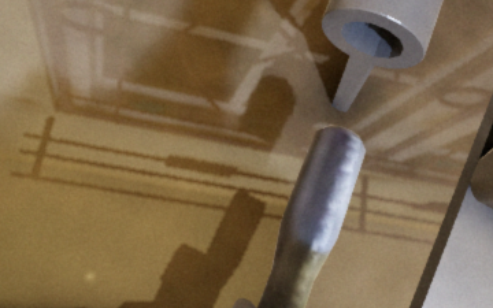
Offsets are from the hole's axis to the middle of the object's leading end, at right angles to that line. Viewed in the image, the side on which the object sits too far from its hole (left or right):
Right

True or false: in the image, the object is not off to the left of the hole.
True

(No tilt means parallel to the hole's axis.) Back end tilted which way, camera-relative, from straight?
Toward the camera.

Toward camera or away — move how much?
3.0 mm toward the camera.
